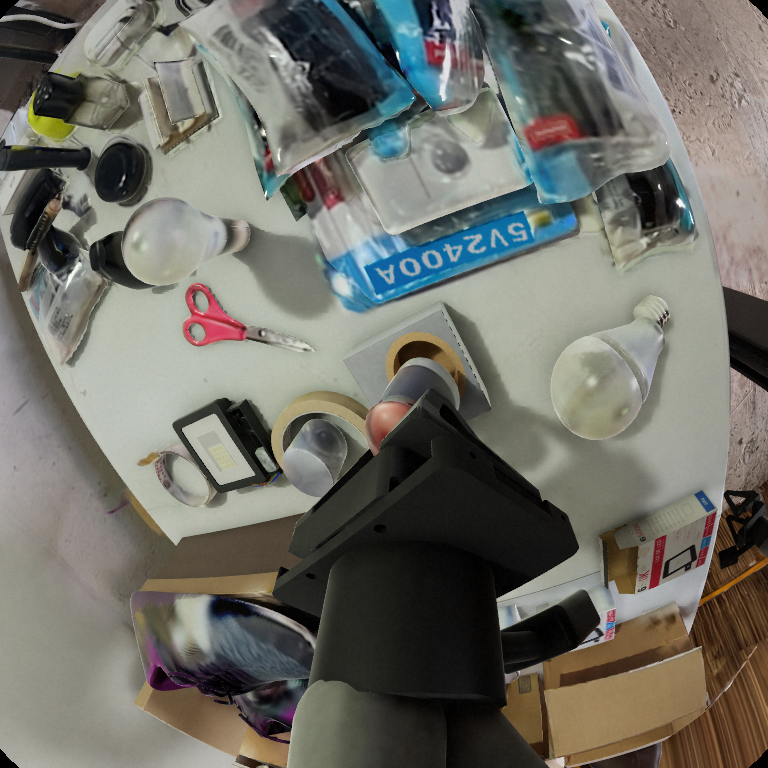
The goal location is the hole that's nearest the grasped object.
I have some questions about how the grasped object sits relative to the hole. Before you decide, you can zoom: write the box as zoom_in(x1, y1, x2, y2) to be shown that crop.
zoom_in(340, 300, 500, 460)
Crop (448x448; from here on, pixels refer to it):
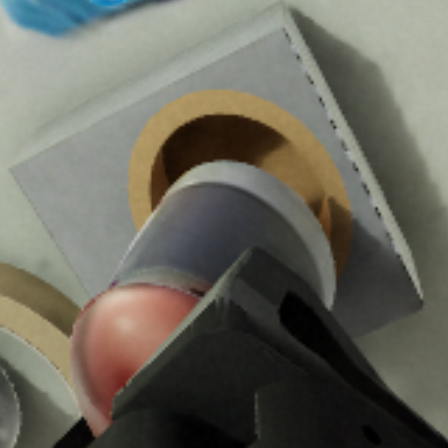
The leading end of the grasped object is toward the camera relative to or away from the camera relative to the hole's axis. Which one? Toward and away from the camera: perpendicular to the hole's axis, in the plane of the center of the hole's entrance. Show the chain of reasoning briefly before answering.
Leading end at [245, 259], hole at [240, 211]
Gap along the axis ≈ 12.9 mm
Pushed straight in, it lands at [247, 237]
Its miss has a component of 25.6 px away from the camera
Scale that way ≈ 3.79 px/mm
Offset = 25.6 / 3.79 = 6.8 mm
Answer: Away
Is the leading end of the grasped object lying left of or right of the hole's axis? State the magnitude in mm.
2.2 mm right
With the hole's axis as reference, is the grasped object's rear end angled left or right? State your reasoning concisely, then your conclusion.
Leading end at [245, 259]
10 mm back along its center line: [237, 275]
If it were straight, that would be at [244, 278]
The difference has a component of 6.9 px left
At about 4.46 px/mm, that's 6.9 / 4.46 = 1.5 mm
Its rear end leans asin(1.5 / 10) = 9° that way, so its leading end points right
Answer: Left
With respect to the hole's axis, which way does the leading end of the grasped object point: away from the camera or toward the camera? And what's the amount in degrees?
3 degrees away
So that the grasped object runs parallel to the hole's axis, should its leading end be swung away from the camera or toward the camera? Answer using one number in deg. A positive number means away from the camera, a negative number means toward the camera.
-3
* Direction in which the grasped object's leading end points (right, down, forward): [0.29, -0.34, 0.90]
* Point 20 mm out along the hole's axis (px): [237, 244]
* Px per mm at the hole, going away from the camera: 3.8
